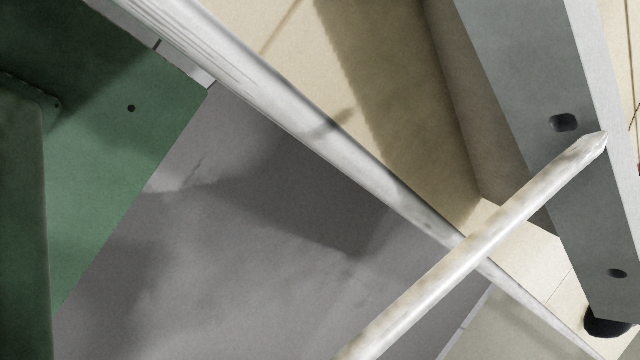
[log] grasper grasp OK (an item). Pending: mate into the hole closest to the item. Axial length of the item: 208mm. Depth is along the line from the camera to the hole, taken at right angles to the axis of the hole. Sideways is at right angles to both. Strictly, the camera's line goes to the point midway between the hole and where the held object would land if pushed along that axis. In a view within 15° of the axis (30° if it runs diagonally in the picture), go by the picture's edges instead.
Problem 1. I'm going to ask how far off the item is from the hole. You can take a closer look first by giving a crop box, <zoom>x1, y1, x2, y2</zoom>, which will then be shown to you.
<zoom>500, 70, 640, 210</zoom>
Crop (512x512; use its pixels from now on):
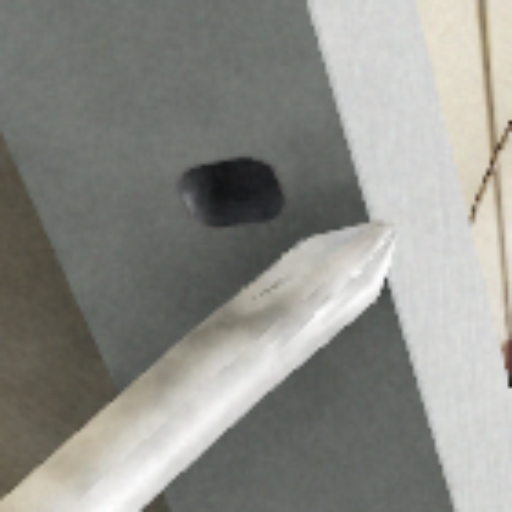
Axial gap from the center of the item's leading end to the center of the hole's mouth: 4.6 mm
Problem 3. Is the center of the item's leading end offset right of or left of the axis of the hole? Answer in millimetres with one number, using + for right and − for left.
+9.0
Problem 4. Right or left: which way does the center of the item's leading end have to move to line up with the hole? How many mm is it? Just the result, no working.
Left, 9.0 mm
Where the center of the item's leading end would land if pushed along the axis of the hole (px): (393, 179)
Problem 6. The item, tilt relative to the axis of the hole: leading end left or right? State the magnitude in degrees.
Right, 27°
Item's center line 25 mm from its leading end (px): (132, 456)
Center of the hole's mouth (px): (231, 194)
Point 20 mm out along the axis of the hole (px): (187, 403)
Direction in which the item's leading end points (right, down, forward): [0.78, -0.59, 0.21]
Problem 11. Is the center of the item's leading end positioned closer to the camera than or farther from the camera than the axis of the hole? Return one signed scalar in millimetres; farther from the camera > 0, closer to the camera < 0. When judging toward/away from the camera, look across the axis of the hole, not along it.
-2.0
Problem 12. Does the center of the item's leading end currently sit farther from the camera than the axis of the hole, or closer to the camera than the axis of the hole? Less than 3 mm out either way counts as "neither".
neither
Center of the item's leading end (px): (387, 227)
